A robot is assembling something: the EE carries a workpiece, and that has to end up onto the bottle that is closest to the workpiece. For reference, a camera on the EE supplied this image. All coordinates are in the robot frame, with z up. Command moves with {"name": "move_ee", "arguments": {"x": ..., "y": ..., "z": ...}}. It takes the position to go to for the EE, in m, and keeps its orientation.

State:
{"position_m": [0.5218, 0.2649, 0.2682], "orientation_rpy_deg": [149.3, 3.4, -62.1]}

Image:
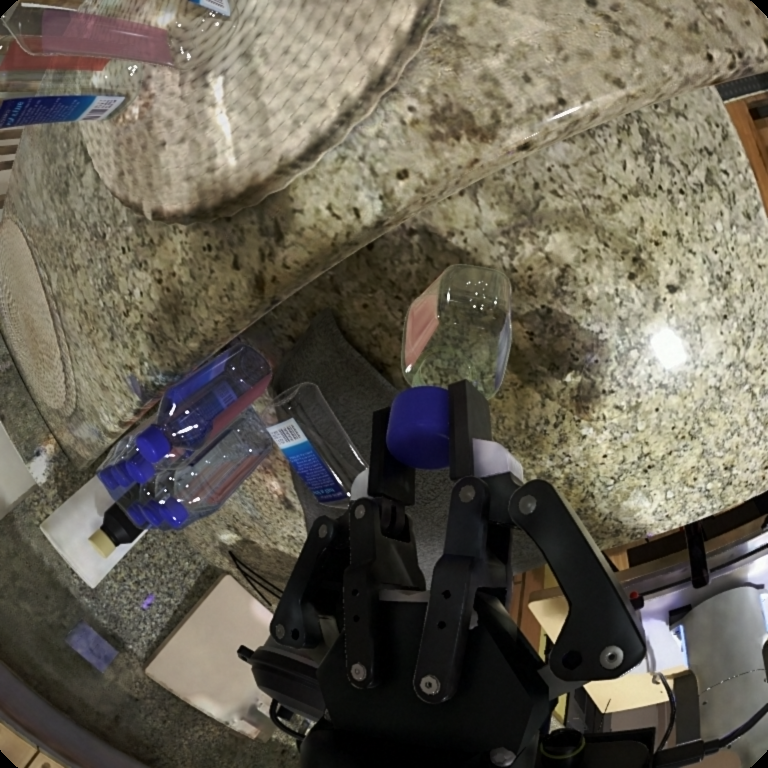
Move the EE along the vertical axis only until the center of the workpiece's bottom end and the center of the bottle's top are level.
{"name": "move_ee", "arguments": {"x": 0.5218, "y": 0.2649, "z": 0.2466}}
